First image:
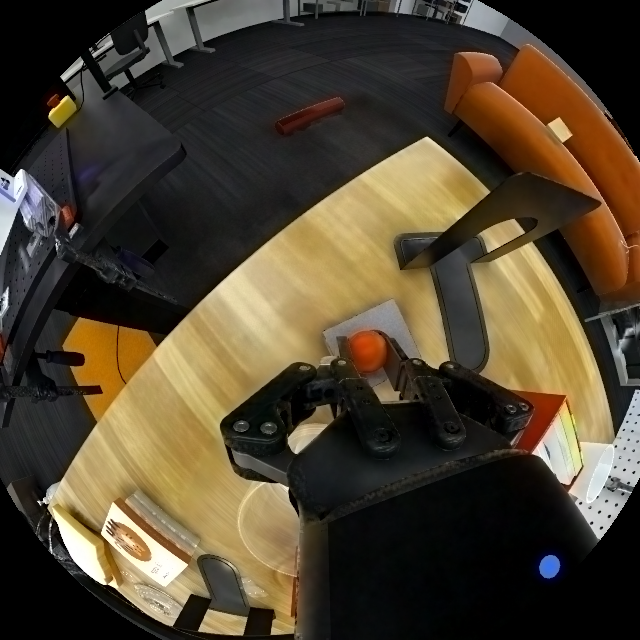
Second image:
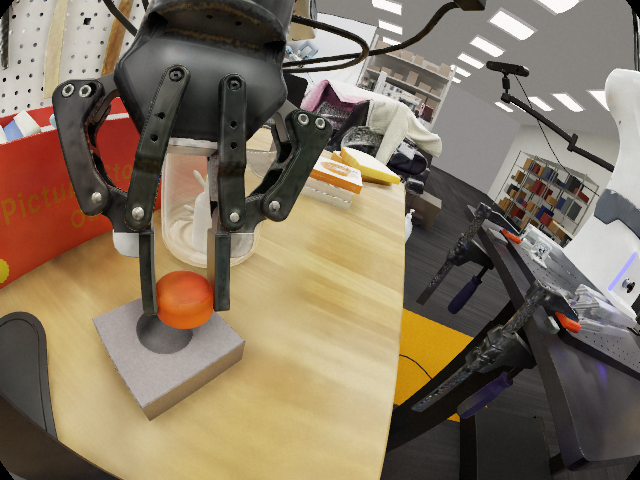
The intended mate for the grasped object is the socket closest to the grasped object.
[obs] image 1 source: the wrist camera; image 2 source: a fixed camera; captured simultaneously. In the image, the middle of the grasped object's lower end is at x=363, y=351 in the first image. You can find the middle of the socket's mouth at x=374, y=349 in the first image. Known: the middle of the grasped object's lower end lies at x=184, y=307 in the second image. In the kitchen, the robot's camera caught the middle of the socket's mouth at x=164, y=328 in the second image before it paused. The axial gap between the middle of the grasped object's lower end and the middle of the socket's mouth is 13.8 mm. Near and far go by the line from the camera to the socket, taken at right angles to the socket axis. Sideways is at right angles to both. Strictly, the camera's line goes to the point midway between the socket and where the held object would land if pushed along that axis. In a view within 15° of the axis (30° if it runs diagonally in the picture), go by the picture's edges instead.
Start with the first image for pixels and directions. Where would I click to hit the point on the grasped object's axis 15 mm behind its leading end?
x=369, y=353
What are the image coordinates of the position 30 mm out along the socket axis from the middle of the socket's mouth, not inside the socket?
x=386, y=348
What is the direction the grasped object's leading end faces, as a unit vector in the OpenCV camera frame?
[-0.05, 0.03, 1.00]
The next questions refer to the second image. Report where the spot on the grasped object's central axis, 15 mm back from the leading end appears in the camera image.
x=183, y=283
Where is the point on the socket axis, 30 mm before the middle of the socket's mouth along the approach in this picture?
x=159, y=288
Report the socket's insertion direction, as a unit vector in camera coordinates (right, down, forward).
[-0.32, 0.81, 0.49]
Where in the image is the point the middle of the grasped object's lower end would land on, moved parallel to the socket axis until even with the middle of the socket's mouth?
x=185, y=324
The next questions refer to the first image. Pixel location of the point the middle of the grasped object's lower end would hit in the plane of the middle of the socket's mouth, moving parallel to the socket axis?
x=360, y=351
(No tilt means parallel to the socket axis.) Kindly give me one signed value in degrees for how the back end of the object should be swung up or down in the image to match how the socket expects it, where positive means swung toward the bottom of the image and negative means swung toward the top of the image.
-6°
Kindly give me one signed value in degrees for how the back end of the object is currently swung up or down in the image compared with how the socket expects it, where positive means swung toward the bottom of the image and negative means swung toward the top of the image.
+6°
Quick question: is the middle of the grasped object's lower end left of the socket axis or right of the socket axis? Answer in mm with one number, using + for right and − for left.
-11.6
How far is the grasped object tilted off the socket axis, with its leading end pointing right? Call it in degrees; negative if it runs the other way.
-1
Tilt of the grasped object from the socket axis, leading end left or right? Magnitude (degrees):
left, 1°
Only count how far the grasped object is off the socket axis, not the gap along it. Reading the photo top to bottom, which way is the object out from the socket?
Toward the bottom
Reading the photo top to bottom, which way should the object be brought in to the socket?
Toward the top
